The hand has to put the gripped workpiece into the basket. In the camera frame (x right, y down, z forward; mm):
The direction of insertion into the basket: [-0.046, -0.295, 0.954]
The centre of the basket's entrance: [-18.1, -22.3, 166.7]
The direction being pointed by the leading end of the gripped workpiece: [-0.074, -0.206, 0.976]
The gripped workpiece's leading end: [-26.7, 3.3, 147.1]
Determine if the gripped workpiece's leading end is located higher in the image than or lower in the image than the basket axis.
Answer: Lower

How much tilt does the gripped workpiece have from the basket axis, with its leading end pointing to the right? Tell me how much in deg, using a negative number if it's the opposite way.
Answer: -2

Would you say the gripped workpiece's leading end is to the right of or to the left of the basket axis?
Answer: Left

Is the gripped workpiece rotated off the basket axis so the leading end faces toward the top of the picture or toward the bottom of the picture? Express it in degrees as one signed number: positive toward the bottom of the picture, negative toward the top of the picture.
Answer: +5
